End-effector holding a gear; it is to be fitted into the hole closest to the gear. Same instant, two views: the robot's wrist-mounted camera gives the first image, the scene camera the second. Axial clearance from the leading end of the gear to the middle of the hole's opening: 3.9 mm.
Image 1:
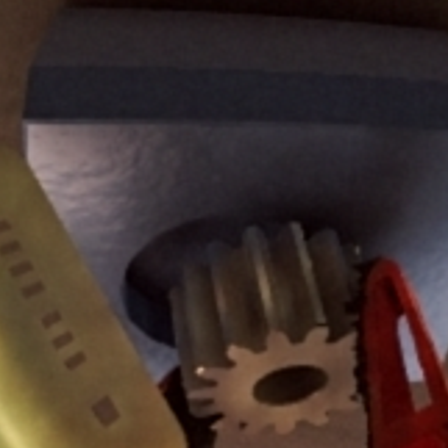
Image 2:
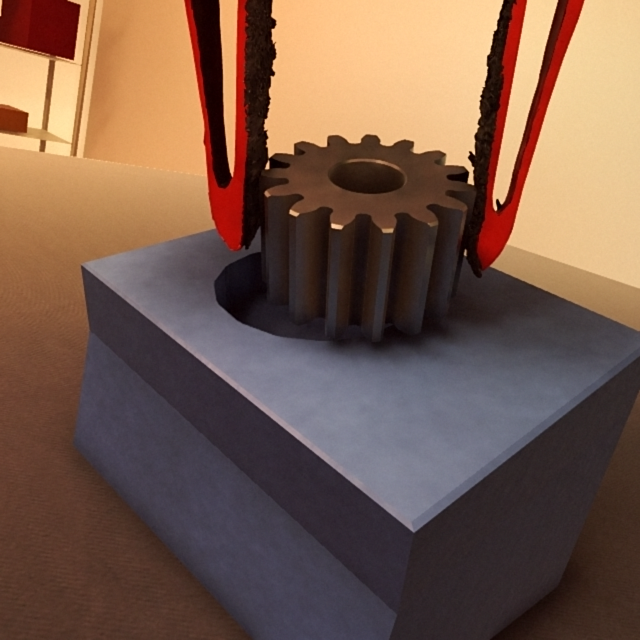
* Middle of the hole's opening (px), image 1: (221, 289)
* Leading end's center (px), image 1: (267, 285)
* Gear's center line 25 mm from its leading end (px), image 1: (290, 385)
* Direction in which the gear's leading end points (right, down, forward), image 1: [-0.20, -0.84, 0.51]
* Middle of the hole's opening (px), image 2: (312, 287)
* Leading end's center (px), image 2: (358, 281)
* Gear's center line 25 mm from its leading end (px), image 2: (367, 176)
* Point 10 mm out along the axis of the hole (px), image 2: (315, 247)
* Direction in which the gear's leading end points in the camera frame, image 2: [-0.03, 0.79, 0.62]
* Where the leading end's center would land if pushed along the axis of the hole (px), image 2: (357, 296)
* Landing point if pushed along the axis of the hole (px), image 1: (265, 272)
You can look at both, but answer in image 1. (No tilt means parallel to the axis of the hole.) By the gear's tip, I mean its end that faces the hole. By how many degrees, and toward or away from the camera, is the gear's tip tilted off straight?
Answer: 7 degrees, toward the camera.
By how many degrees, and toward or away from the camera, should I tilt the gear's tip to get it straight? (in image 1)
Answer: 7 degrees, away from the camera.
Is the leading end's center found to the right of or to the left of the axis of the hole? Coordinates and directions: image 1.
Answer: Right
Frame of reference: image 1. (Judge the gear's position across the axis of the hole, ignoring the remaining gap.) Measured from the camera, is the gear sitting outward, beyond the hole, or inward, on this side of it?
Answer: Inward
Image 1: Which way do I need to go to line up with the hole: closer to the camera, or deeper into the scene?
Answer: Deeper into the scene.
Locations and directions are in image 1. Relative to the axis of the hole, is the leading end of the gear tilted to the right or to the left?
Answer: Left
